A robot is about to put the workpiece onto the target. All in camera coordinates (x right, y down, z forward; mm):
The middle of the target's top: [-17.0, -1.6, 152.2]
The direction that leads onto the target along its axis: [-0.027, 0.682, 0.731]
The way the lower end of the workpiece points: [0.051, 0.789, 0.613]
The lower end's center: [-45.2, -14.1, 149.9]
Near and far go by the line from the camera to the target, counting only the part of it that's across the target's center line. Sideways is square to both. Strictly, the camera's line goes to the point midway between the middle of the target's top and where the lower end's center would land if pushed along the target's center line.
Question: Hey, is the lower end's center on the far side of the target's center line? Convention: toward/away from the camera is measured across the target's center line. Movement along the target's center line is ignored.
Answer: Yes
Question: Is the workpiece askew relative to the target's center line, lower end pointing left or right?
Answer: Right
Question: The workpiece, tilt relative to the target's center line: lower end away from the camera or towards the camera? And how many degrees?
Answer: Towards, 10.0°
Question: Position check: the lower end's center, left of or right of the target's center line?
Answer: Left
